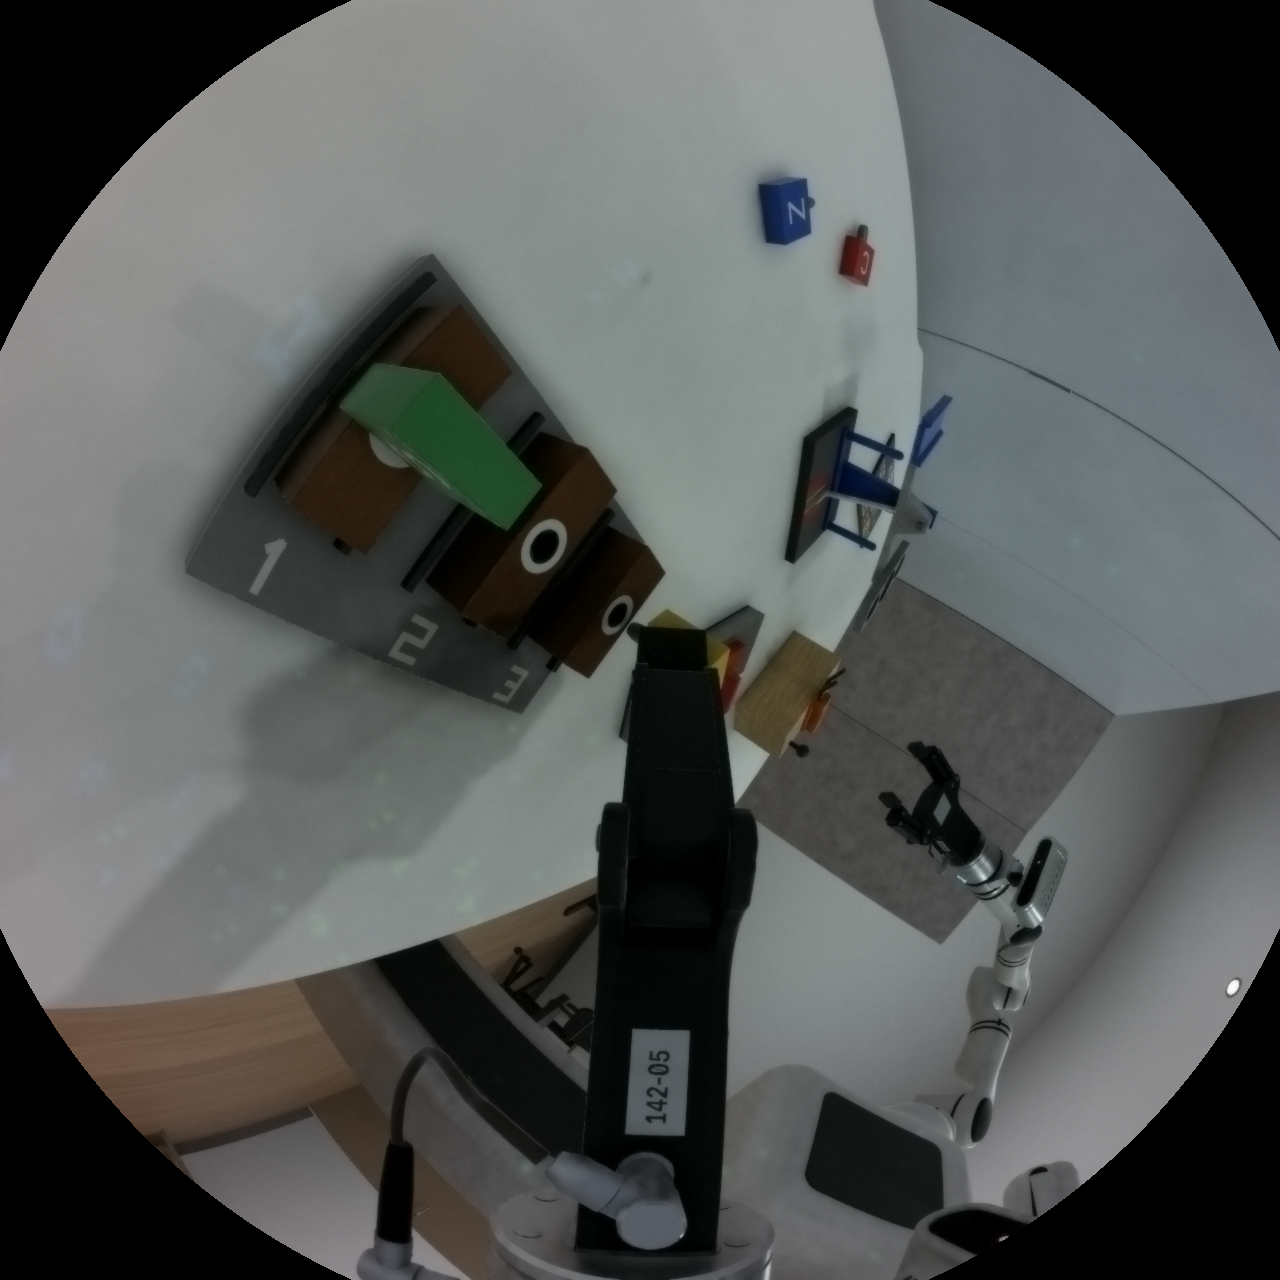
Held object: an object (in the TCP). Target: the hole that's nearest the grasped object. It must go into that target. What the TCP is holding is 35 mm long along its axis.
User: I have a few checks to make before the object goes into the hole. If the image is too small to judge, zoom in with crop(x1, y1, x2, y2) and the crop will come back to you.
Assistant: crop(590, 580, 690, 680)
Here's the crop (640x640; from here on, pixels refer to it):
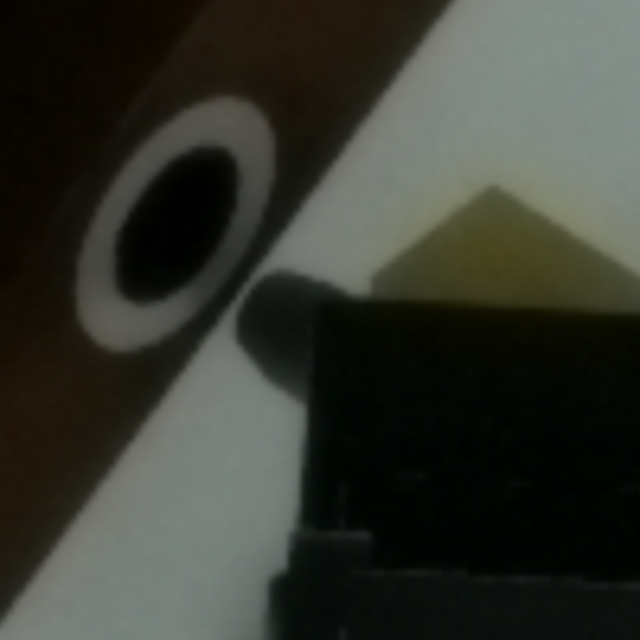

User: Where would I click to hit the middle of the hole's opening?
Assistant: (176, 226)

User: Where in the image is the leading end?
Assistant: (260, 305)

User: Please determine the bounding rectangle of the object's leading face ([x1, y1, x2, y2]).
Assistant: [225, 261, 295, 349]

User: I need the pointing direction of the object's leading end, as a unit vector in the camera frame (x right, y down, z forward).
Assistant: [-0.73, -0.50, 0.46]

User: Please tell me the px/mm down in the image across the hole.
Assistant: 20.3

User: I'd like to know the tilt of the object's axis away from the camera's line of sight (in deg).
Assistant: 61

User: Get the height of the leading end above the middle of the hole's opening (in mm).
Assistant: 1.7

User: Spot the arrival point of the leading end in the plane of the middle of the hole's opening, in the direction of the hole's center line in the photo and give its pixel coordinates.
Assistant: (237, 289)

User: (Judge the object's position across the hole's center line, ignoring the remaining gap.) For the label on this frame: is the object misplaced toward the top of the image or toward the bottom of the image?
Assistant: Bottom

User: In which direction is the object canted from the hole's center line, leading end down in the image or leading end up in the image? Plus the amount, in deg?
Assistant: 1 degree up

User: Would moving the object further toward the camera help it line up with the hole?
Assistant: Yes
